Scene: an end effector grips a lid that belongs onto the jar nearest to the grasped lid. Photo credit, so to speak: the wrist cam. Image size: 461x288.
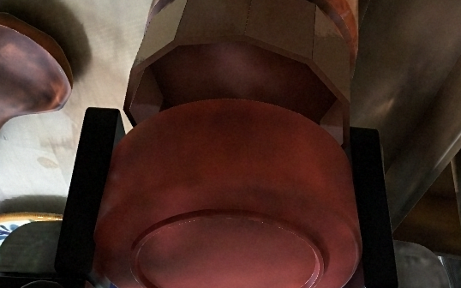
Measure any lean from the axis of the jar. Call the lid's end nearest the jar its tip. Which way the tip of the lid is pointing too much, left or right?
It points too much to the left.
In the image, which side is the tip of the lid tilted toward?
Left
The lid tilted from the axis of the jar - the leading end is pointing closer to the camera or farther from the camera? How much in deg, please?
8° farther
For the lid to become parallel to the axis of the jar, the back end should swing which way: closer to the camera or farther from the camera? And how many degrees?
8° farther
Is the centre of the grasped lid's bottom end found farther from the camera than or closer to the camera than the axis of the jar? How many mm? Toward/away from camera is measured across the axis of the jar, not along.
14.3 mm farther
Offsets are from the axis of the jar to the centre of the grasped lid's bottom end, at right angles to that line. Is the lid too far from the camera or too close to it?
Too far from the camera, by 14.3 mm.
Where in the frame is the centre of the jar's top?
(235, 126)
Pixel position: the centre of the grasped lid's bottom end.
(229, 191)
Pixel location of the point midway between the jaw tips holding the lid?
(231, 124)
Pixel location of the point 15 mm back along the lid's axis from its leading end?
(228, 247)
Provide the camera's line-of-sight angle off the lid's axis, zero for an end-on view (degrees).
51
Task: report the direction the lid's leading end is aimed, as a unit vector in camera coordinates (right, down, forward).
[0.01, -0.74, 0.68]
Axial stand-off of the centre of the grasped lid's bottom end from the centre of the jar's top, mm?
8.0 mm
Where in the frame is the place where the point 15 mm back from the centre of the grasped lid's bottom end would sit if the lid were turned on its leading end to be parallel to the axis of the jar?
(219, 250)
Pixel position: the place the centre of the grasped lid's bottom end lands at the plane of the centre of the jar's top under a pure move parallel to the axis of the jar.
(234, 164)
